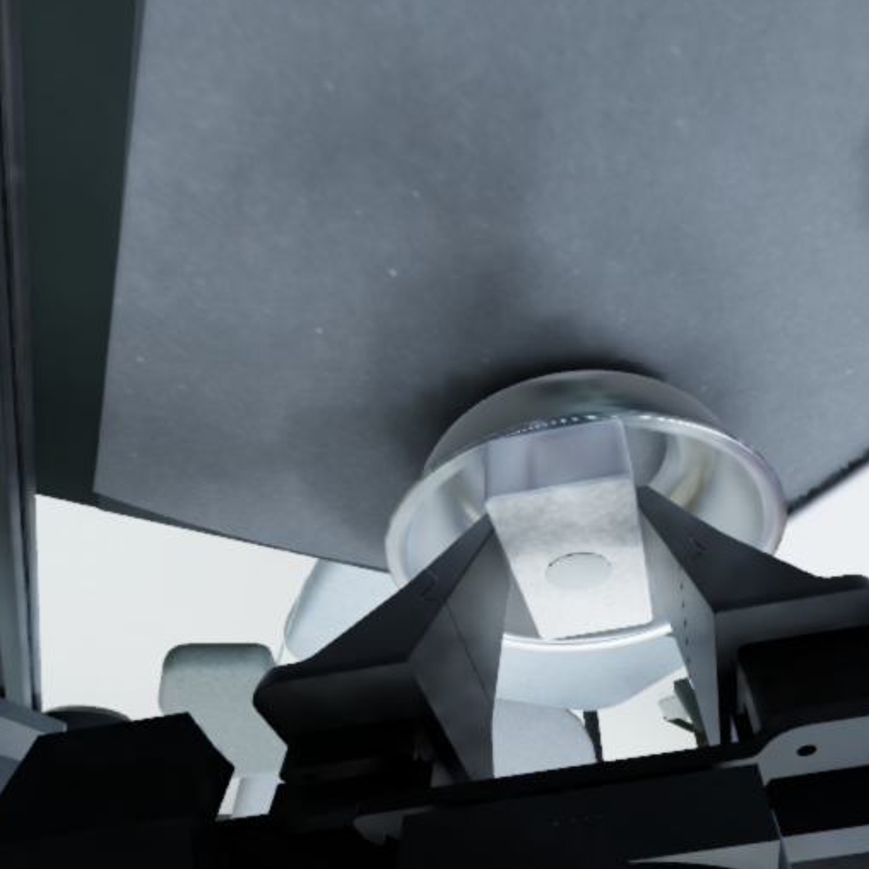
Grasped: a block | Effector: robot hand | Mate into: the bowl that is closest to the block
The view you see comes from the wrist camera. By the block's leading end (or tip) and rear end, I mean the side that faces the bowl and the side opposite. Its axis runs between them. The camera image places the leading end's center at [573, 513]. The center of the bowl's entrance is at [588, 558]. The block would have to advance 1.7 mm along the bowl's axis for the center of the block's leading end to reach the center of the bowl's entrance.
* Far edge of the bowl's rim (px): [598, 642]
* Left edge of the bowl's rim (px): [407, 581]
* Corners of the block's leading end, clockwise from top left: [481, 439], [622, 414], [643, 569], [537, 586]
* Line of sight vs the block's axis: 51°
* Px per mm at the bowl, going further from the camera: 1.7
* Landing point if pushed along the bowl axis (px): [573, 509]

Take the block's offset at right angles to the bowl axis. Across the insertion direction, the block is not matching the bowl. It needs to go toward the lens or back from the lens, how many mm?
Back from the lens, 26.4 mm.

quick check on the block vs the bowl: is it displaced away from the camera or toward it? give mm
toward the camera, 26.4 mm

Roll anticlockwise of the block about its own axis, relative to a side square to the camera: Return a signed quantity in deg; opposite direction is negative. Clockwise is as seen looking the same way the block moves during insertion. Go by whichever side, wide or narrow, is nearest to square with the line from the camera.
+5
